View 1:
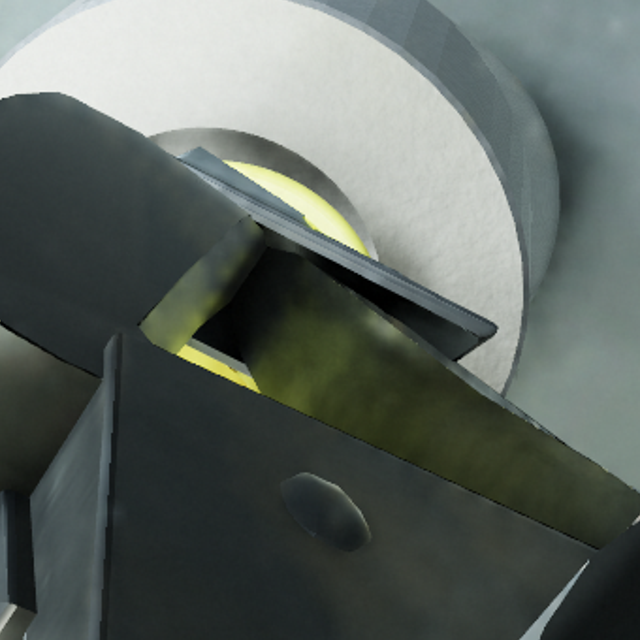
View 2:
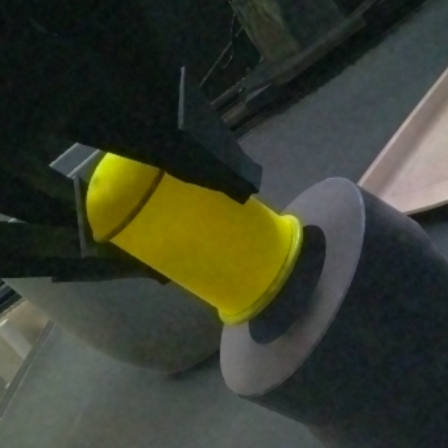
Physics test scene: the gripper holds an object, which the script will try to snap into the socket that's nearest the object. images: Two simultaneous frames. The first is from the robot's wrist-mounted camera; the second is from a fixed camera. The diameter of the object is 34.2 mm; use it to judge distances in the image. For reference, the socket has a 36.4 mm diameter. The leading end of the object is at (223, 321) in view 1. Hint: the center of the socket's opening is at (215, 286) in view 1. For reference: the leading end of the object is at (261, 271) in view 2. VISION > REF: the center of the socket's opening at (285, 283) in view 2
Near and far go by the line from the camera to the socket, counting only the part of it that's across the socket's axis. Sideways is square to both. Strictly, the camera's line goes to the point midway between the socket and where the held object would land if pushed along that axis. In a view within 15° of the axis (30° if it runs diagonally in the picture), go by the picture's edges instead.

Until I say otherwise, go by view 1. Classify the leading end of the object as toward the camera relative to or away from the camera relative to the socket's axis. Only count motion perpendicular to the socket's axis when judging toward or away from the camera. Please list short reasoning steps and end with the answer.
View 1: leading end at (223, 321), socket at (215, 286)
View 2: leading end at (261, 271), socket at (285, 283)
Let g be the gap along the axis, d the offset away from view 1's camera, and s the offset to the right in view 1
s ≈ 2.4 mm
In view 1 it looks 2.8 mm out along the axis: 0.46 g + 0.89 d - 0.02 s = 2.8
In view 2 it looks 7.2 mm out along the axis: 0.91 g + 0.23 d - 0.34 s = 7.2
Solving: g = 9.2 mm, d = -1.6 mm
=> Toward
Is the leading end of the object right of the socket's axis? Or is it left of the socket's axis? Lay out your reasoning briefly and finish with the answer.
Leading end at (223, 321), socket at (215, 286)
Gap along the axis ≈ 9.2 mm
Pushed straight in, it lands at (241, 284)
Its miss has a component of 22.2 px right
Scale that way ≈ 9.19 px/mm
Offset = 22.2 / 9.19 = 2.4 mm
=> Right
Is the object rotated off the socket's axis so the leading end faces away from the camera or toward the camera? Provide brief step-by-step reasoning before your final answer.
Leading end at (223, 321)
10 mm back along its center line: (200, 356)
If it were straight, that would be at (201, 366)
The difference has a component of 8.1 px toward the camera
At about 9.01 px/mm, that's 8.1 / 9.01 = 0.9 mm
Its tail end leans asin(0.9 / 10) = 5° that way, so its leading end points away from the camera
=> Away
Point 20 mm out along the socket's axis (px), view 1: (170, 372)
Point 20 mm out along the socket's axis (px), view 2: (224, 251)
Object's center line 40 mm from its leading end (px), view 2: (136, 186)
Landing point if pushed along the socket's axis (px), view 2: (289, 285)
